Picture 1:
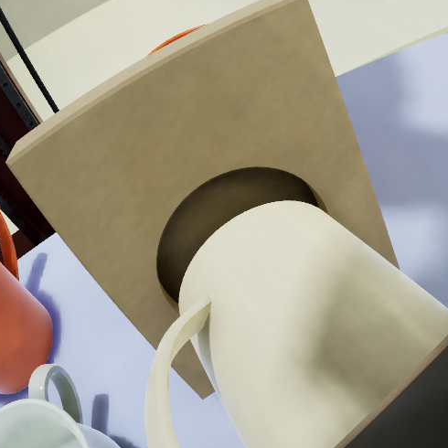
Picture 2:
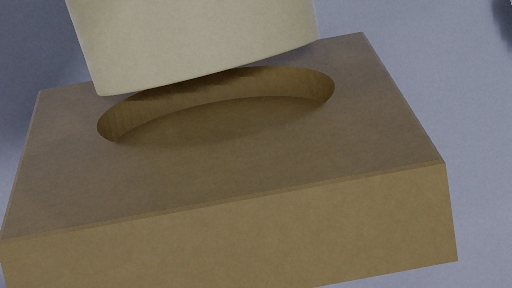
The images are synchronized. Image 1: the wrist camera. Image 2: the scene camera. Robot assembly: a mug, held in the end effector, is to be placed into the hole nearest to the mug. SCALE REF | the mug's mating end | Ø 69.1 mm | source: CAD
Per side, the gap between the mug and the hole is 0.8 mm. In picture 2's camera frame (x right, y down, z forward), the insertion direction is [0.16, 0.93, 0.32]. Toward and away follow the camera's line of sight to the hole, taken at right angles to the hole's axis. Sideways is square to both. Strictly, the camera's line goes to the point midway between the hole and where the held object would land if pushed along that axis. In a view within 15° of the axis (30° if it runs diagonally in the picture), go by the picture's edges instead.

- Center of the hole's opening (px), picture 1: (248, 255)
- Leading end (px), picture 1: (263, 280)
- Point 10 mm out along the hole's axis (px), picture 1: (256, 268)
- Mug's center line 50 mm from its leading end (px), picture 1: (339, 373)
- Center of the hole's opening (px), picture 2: (215, 103)
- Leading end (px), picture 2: (209, 65)
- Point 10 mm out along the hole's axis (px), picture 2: (209, 71)
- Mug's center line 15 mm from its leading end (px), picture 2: (196, 16)
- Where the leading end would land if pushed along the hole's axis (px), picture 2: (214, 97)
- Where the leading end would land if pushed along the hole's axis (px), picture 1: (255, 267)
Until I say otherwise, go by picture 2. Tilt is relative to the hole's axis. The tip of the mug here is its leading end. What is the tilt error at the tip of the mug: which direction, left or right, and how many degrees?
Right, 4°
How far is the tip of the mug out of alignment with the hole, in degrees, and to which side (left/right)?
4 degrees, right
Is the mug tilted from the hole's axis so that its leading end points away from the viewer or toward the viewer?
Toward
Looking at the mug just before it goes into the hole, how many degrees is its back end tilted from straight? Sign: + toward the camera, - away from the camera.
-11°
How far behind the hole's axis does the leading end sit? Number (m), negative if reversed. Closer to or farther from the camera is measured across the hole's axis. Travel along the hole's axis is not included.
0.0064
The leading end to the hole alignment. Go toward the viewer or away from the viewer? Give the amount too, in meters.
Toward, 0.0064 m
